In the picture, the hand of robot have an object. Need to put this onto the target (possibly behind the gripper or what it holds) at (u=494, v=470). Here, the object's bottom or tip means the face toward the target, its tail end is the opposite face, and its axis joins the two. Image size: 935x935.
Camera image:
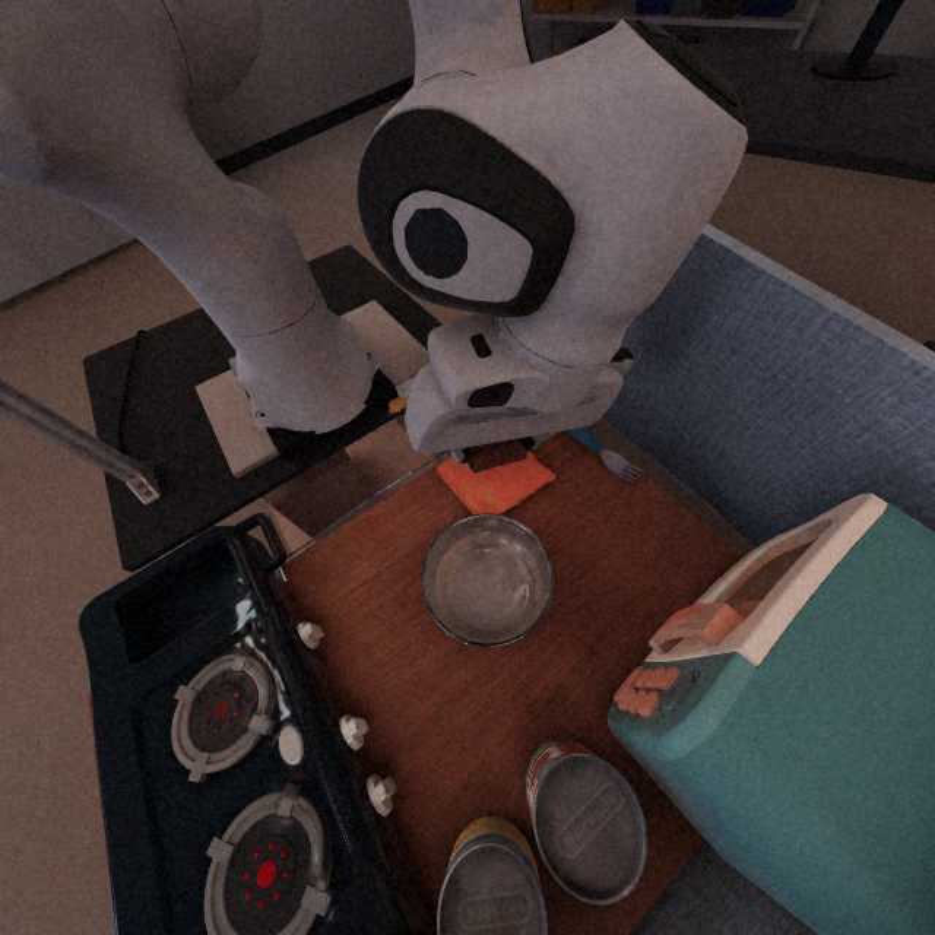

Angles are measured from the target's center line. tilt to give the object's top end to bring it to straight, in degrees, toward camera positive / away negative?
+8°
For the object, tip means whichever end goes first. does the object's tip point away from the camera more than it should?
no
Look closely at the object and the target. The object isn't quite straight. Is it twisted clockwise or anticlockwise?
clockwise
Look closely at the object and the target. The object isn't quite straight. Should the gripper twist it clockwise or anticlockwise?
anticlockwise
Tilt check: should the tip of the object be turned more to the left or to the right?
right
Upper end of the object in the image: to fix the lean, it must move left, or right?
left
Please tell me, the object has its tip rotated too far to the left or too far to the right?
Too far to the left.
